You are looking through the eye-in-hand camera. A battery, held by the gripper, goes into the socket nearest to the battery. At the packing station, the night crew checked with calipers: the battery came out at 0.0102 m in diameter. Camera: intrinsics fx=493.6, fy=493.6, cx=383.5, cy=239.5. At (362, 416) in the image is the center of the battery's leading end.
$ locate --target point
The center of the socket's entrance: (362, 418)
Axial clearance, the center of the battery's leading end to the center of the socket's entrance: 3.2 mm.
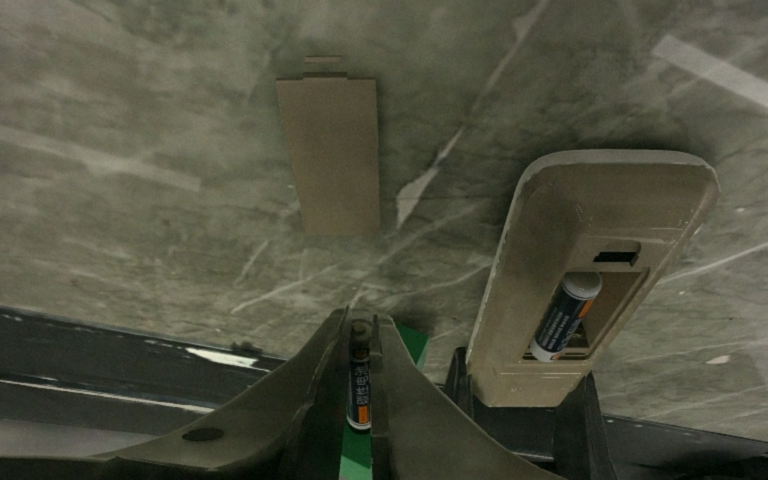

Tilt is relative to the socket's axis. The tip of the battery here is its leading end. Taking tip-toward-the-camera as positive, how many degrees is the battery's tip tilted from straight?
12.3 degrees

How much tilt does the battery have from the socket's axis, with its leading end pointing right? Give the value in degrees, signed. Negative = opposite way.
0.0
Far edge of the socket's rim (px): (361, 402)
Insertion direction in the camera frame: [-0.02, 0.64, 0.77]
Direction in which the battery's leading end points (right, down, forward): [-0.01, 0.79, 0.62]
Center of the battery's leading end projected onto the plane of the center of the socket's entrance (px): (362, 419)
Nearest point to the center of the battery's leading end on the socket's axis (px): (362, 415)
